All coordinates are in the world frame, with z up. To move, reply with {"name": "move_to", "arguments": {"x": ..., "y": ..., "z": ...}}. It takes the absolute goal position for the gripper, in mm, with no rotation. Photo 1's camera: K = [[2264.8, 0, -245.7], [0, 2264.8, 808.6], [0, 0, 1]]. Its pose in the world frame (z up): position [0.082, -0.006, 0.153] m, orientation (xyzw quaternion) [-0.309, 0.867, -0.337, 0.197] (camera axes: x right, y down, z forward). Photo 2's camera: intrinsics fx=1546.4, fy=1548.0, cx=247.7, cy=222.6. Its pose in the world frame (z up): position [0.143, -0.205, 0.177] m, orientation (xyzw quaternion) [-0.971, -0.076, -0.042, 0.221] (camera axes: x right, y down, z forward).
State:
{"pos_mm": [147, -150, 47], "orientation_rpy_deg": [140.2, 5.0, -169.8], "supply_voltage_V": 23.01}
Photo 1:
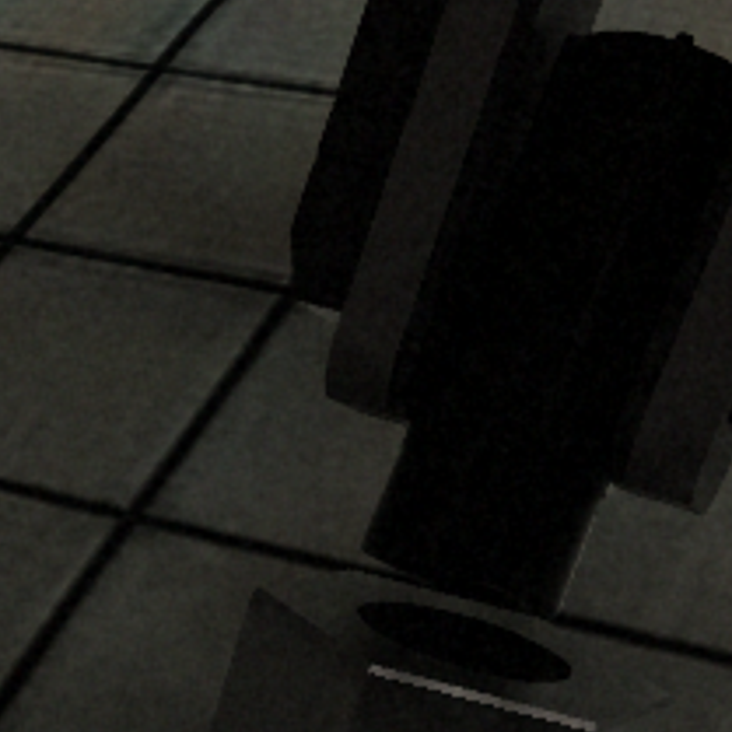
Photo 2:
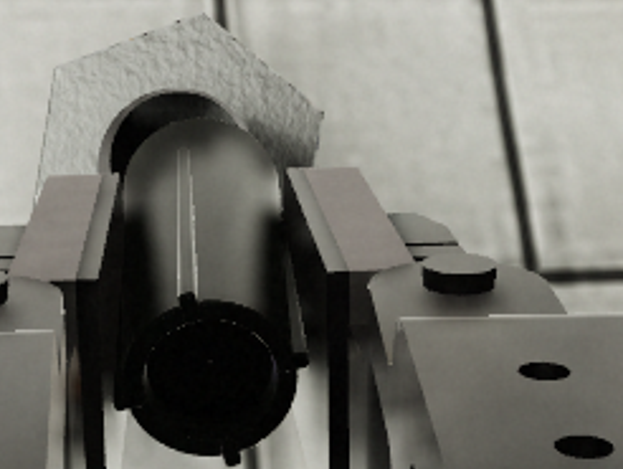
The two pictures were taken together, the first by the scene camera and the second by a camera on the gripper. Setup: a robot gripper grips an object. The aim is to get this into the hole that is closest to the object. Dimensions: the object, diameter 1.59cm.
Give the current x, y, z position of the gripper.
[147, -150, 47]
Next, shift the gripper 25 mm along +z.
{"name": "move_to", "arguments": {"x": 147, "y": -150, "z": 72}}
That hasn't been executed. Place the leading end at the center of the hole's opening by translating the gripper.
{"name": "move_to", "arguments": {"x": 144, "y": -147, "z": 45}}
